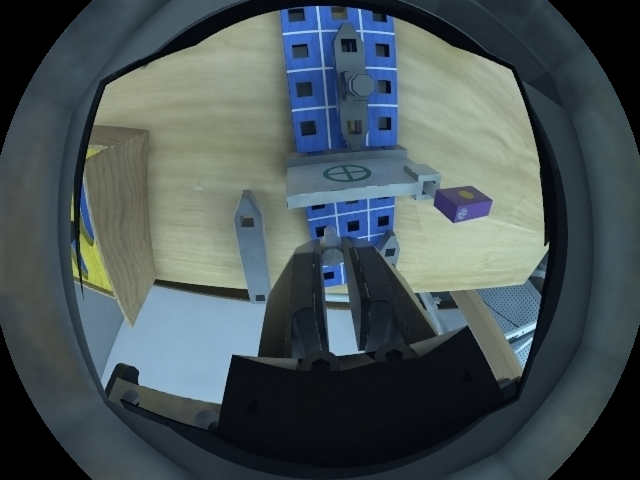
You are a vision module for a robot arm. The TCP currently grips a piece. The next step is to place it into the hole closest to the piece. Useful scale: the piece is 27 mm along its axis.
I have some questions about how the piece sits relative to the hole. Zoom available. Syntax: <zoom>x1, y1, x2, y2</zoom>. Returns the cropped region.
<zoom>260, 160, 380, 280</zoom>
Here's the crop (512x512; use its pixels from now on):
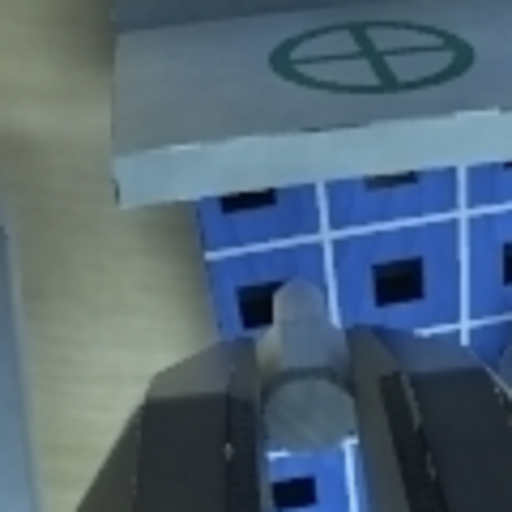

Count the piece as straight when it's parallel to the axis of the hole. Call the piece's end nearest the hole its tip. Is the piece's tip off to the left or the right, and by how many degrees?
The right, 5°

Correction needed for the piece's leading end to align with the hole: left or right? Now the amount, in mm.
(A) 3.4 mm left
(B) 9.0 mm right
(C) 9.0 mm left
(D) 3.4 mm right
A

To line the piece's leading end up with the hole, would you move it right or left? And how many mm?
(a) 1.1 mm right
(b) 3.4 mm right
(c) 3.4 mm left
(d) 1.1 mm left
c

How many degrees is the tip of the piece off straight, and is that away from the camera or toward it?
7°, away from the camera

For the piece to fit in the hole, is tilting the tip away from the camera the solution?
No

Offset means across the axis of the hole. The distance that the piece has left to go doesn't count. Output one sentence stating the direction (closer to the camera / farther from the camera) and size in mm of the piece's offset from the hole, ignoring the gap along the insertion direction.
The piece is 2.2 mm farther from the camera.
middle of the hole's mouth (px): [246, 185]
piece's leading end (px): [297, 292]
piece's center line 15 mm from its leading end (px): [303, 355]
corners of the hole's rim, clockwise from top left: [215, 166], [269, 157], [275, 203], [223, 212]
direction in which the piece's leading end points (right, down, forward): [-0.01, -0.51, 0.86]
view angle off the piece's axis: 28°
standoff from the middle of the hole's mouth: 27.1 mm
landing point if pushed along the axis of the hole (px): [271, 192]
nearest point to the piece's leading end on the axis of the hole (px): [268, 285]
